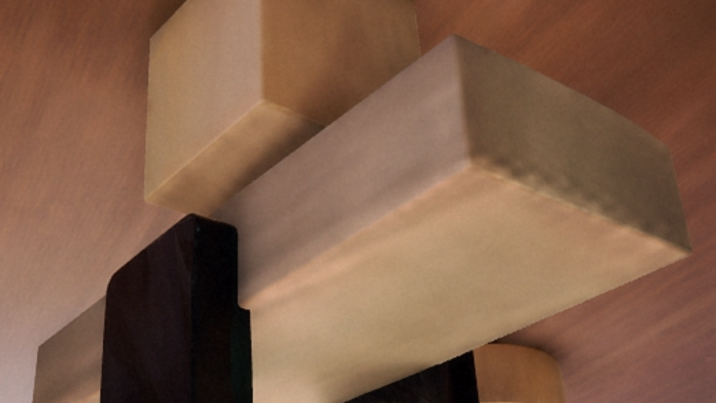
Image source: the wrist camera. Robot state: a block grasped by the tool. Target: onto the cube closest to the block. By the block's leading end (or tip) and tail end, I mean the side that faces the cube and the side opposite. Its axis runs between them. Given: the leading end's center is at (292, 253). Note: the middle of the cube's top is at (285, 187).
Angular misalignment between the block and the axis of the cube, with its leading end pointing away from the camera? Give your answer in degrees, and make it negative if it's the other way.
-1

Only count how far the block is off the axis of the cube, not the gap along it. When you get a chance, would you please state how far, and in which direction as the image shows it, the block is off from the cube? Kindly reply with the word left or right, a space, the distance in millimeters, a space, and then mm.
right 1 mm

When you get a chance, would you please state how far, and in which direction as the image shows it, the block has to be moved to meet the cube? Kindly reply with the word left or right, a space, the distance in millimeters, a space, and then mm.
left 1 mm

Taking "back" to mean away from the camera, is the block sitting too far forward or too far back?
too far forward

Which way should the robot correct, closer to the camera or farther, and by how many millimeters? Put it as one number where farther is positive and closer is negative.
+3 mm

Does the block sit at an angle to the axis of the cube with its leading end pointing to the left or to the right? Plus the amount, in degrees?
right, 1°

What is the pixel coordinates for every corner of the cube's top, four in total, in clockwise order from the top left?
(138, 202), (261, 99), (441, 170), (304, 256)

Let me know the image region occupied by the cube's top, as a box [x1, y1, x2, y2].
[138, 99, 441, 256]

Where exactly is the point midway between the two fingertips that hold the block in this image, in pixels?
(288, 286)

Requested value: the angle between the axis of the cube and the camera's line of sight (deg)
59°

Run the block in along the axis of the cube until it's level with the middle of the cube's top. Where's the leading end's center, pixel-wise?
(289, 177)

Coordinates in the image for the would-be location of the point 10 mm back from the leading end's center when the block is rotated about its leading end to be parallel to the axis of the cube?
(295, 326)
